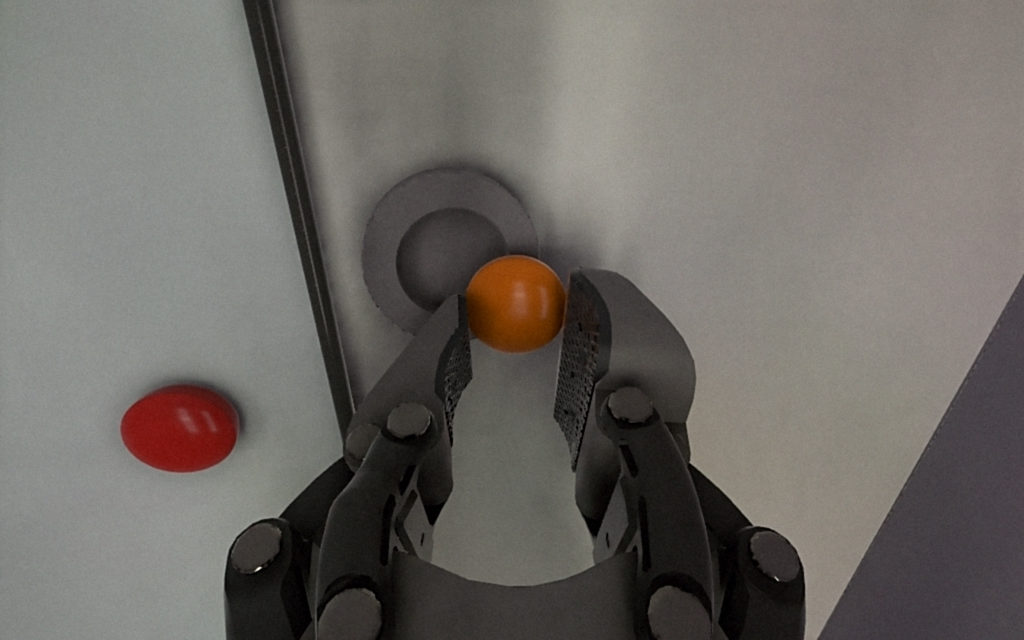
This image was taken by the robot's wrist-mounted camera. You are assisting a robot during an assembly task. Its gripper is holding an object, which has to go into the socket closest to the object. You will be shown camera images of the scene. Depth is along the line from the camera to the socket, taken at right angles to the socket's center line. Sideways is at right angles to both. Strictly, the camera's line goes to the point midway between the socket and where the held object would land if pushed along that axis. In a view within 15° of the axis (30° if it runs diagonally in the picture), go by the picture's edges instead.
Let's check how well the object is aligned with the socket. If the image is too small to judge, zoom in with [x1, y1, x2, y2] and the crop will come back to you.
[330, 100, 700, 470]
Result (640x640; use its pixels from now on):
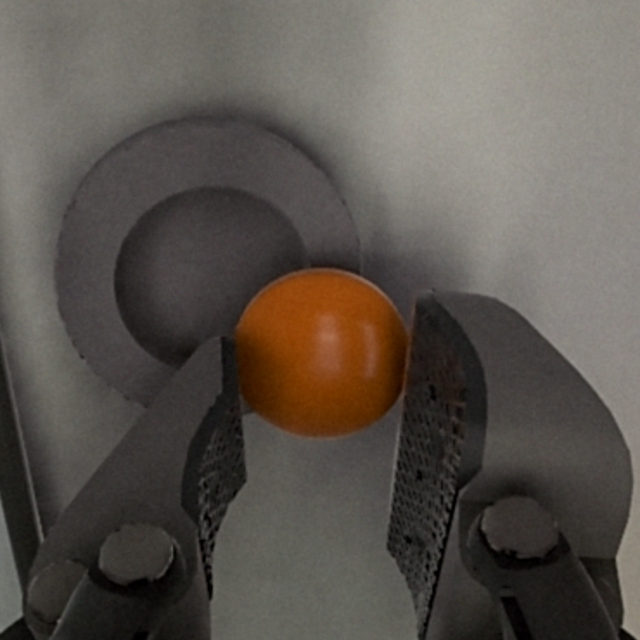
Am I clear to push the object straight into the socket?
Not yet. Tilt the object's rear end 11° right and 6° away from the camera, pivoting on its leading end. Shift the object 11.9 mm left and 16.3 mm towards the camera. Then slide it straight in.
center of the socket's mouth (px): [215, 285]
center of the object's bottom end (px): [320, 346]
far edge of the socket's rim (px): [255, 364]
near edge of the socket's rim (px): [169, 195]
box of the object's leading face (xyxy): [238, 265, 404, 420]
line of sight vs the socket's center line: 19°
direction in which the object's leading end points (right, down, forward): [0.00, -0.41, 0.91]
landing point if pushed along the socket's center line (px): [313, 333]
